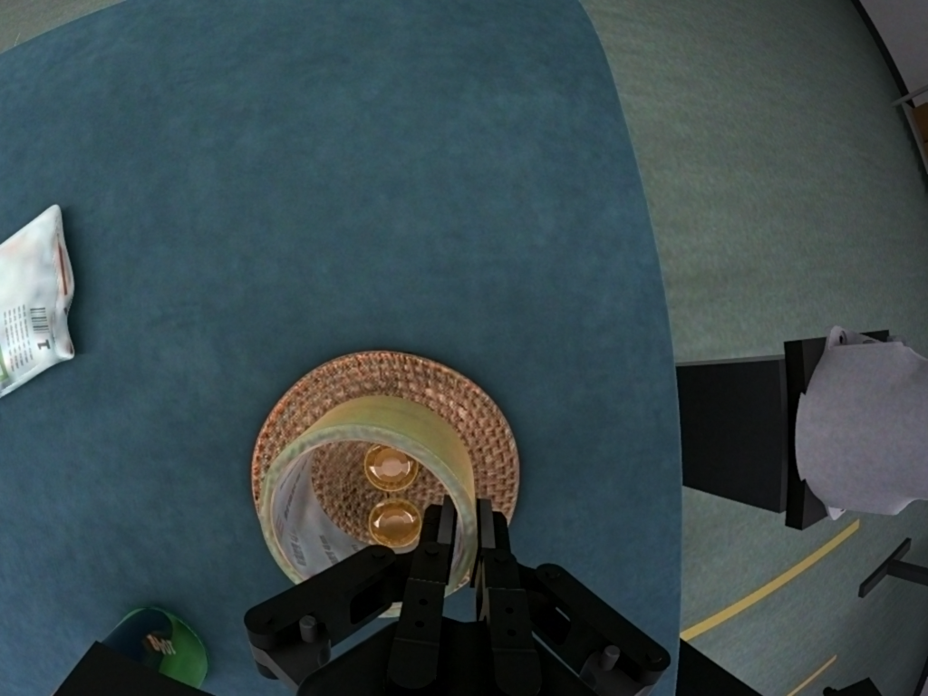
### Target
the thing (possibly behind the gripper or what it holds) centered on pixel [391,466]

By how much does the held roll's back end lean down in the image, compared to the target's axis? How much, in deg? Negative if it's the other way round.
10
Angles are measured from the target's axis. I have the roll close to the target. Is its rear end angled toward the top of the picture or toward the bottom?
Bottom
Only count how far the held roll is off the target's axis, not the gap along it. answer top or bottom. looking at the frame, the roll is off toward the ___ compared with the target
bottom
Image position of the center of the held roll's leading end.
(384, 481)
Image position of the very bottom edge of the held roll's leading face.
(389, 556)
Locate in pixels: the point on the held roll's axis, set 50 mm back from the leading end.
(364, 529)
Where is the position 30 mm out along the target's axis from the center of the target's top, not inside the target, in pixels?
(394, 477)
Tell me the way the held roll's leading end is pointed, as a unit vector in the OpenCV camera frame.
[0.00, -0.10, 0.99]
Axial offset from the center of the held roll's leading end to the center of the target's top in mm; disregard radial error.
Hard to tell from nearly end-on: probably 13 to 39 mm. A side view would settle it.
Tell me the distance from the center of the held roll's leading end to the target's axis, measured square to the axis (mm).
6.0 mm
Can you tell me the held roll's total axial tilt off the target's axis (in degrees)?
15°
